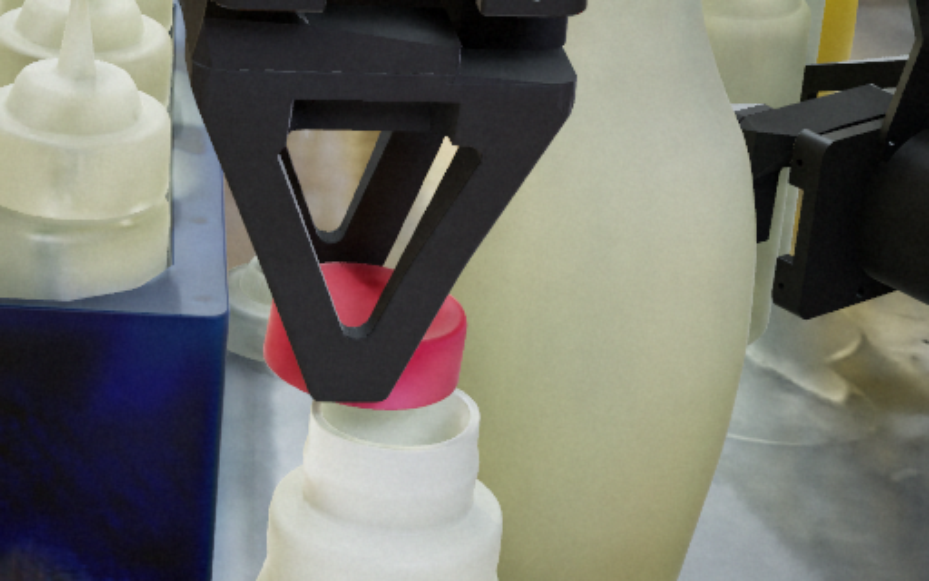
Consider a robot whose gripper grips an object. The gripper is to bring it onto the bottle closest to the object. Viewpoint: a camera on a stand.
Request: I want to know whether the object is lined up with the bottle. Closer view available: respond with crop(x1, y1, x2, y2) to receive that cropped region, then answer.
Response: crop(120, 110, 590, 580)
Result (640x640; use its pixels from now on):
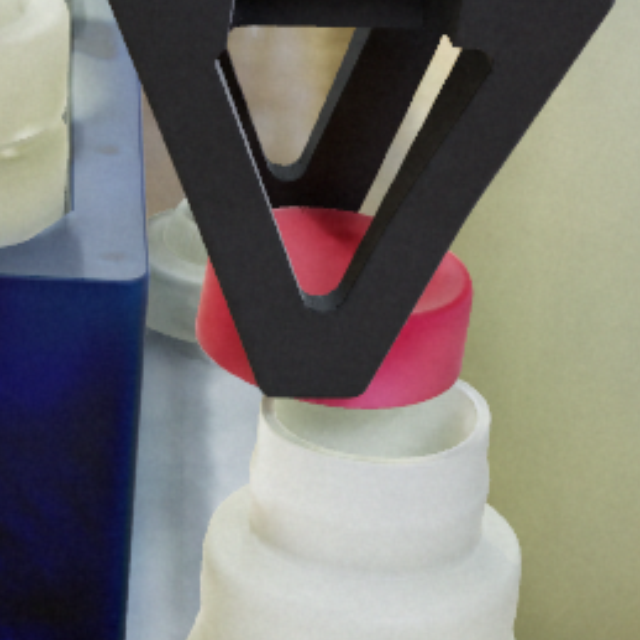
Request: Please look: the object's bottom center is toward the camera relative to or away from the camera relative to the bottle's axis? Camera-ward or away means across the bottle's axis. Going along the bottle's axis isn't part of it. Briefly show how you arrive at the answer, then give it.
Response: Bottom at (328, 347), bottle at (375, 408)
Gap along the axis ≈ 3.5 mm
Pushed straight on, it lands at (326, 369)
Its miss has a component of 34.4 px away from the camera
Scale that way ≈ 3.19 px/mm
Offset = 34.4 / 3.19 = 10.8 mm
Answer: Away
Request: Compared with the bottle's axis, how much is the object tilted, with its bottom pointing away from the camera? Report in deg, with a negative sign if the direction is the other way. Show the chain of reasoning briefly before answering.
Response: If it were straight, the object would be seen about 64° from end-on
It's seen about 65° from end-on
Its top leans 65 - 64 = 1° away from the camera, so its bottom points toward the camera
Answer: -1
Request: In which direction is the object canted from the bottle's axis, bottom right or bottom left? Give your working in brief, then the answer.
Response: Bottom at (328, 347)
10 mm back along its center line: (339, 284)
If it were straight, that would be at (333, 283)
The difference has a component of 5.8 px right
At about 7.07 px/mm, that's 5.8 / 7.07 = 0.8 mm
Its top leans asin(0.8 / 10) = 5° that way, so its bottom points left
Answer: Left
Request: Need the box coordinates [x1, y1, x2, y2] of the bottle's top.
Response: [258, 355, 492, 463]
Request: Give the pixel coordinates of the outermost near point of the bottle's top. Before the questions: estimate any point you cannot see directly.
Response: (371, 463)
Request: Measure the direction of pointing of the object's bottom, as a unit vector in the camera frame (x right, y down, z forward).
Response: [-0.17, 0.90, 0.40]
